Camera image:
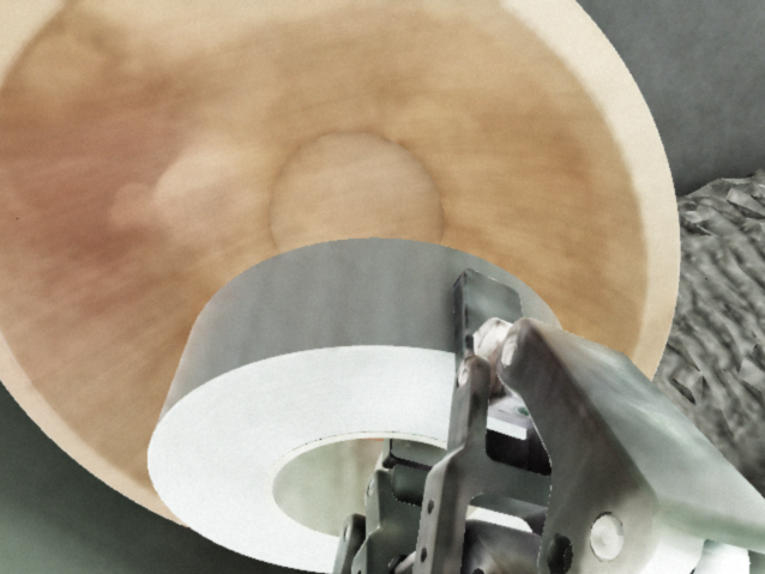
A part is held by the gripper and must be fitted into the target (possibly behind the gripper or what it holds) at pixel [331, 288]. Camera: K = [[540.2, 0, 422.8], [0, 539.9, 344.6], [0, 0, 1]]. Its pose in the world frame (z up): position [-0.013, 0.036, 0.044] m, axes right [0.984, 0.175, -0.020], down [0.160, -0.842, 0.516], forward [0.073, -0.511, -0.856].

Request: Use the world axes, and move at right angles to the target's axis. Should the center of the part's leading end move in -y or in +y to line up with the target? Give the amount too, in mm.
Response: +y, 10.7 mm
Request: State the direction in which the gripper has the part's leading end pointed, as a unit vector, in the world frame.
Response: [-0.10, 0.26, -0.96]
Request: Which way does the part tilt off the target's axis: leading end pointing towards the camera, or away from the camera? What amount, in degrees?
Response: Towards, 14 degrees
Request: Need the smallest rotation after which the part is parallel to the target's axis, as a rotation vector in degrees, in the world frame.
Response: [-15, -6, 0]
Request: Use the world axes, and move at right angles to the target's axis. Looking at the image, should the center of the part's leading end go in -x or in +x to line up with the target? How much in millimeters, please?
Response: -x, 33.1 mm
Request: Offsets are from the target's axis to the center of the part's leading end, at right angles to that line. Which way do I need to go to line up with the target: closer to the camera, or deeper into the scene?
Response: Closer to the camera.
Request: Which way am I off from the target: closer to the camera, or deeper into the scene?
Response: Deeper into the scene.
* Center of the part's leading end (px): (382, 390)
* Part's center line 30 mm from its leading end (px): (380, 452)
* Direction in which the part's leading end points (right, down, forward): [-0.03, -0.73, 0.68]
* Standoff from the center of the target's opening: 65.1 mm
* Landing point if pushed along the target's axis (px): (393, 317)
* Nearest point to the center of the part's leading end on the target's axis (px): (305, 357)
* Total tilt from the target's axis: 16 degrees
